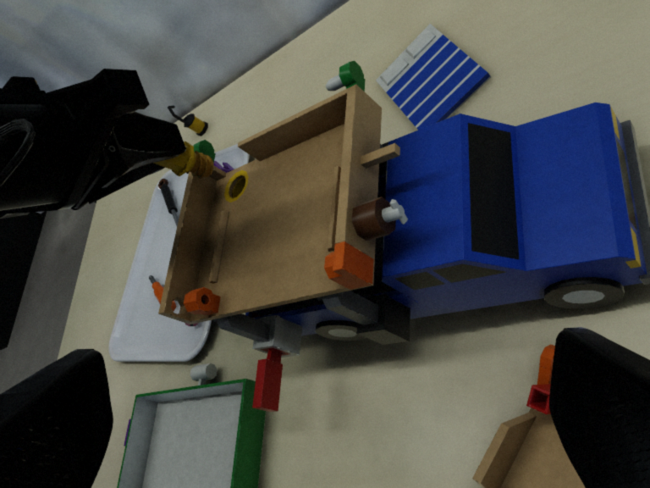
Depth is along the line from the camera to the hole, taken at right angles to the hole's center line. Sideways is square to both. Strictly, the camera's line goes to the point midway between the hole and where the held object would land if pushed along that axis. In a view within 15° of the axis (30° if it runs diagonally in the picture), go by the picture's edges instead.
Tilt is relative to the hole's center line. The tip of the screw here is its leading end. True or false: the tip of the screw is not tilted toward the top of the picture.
False
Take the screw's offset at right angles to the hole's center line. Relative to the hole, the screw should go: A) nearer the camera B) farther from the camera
A
